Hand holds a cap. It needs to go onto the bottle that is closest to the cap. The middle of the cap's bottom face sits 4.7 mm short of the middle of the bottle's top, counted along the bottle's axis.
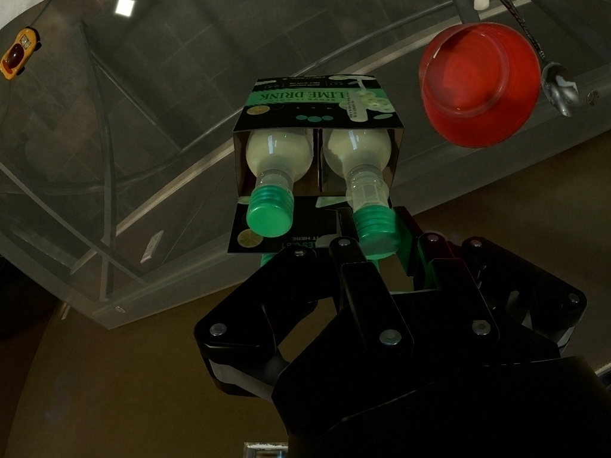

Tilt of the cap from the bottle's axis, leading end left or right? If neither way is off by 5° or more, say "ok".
ok
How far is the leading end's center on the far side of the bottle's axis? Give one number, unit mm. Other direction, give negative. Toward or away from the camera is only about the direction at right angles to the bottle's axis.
0
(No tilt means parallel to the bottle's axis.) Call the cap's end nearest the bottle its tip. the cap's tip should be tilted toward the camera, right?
no
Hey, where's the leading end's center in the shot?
(372, 220)
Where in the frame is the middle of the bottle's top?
(371, 213)
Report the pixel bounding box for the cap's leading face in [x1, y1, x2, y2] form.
[348, 203, 396, 234]
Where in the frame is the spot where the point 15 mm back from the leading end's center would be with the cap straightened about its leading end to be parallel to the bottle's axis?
(376, 241)
